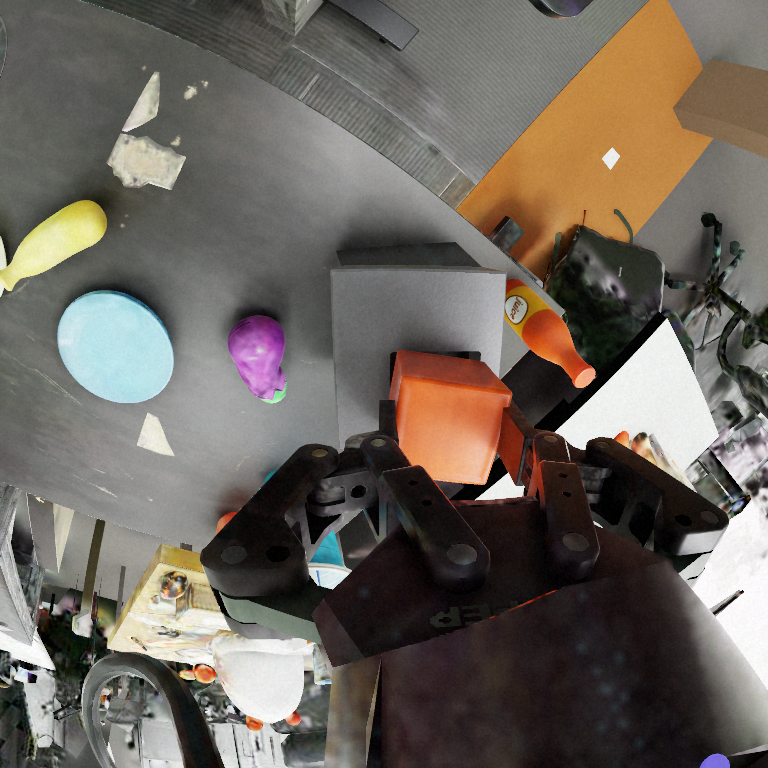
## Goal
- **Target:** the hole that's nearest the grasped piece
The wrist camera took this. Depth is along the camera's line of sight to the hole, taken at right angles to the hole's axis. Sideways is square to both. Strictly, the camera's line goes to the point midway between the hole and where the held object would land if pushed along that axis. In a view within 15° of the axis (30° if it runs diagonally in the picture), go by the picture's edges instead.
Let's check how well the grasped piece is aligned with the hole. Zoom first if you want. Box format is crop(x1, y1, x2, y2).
crop(340, 330, 510, 500)
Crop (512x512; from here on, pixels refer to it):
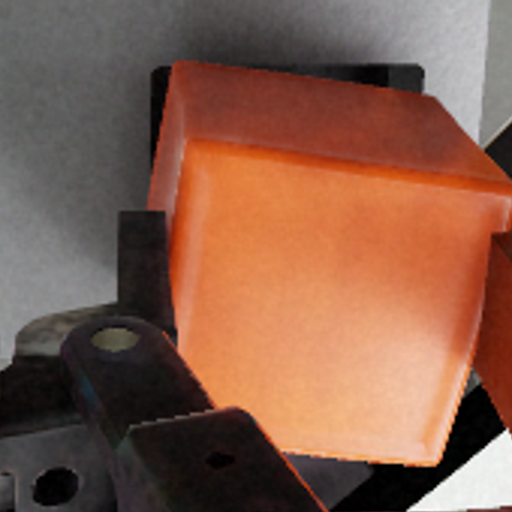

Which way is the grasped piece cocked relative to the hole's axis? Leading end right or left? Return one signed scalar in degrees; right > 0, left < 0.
0

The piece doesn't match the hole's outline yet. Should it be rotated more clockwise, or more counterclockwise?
It should be rotated more counterclockwise.

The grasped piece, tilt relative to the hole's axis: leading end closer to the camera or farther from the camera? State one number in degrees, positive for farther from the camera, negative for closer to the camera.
-1

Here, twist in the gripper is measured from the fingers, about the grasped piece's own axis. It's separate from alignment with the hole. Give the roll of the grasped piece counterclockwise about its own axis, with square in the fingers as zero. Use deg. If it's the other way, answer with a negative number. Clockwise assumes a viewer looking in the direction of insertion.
-9

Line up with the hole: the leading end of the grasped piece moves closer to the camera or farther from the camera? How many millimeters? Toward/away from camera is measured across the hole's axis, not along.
0.2 mm closer
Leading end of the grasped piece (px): (282, 198)
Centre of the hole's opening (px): (284, 192)
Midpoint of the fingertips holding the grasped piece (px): (315, 266)
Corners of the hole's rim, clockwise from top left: (149, 64), (425, 64), (405, 308), (149, 312)
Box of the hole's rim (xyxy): [149, 64, 425, 312]
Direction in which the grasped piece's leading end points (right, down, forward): [-0.01, -0.35, 0.94]
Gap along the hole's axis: 2.0 mm
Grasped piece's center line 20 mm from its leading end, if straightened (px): (298, 244)
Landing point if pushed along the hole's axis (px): (281, 194)
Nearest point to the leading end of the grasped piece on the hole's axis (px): (286, 196)
